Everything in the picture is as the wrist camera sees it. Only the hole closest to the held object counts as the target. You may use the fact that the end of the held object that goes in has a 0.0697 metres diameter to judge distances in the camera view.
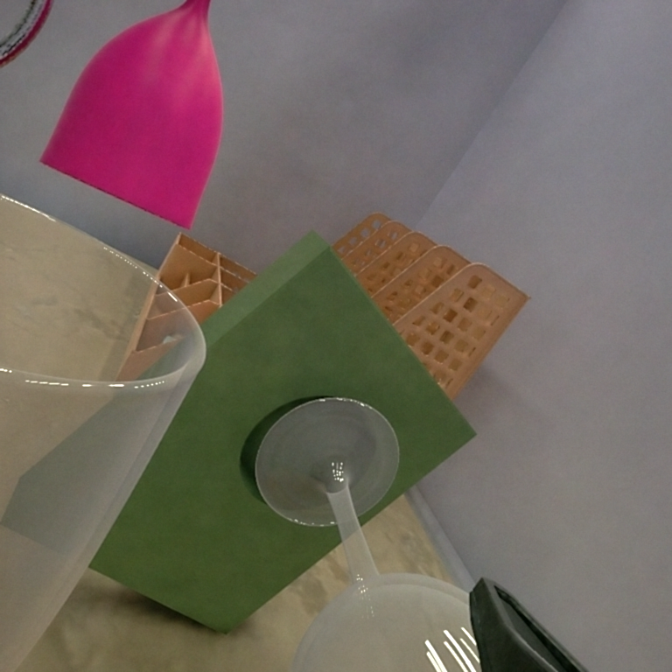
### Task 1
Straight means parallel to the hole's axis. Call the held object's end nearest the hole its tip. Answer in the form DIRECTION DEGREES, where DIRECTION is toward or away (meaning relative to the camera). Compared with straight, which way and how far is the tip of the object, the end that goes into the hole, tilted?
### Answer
away 8
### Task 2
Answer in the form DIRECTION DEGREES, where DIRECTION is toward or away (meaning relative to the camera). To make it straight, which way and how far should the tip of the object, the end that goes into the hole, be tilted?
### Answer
toward 8
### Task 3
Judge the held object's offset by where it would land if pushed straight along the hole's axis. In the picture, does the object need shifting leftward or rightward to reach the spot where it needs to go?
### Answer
It needs shifting leftward.
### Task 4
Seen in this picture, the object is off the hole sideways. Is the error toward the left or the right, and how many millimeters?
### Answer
Toward the right, 7.1 mm
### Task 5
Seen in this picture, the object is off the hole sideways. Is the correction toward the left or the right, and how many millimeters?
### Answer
Toward the left, 7.1 mm
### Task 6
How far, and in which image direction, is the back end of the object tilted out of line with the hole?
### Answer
3° to the left
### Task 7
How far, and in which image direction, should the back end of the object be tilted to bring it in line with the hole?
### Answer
3° to the right
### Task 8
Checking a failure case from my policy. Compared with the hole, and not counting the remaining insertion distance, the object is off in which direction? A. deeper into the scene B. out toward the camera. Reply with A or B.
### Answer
B
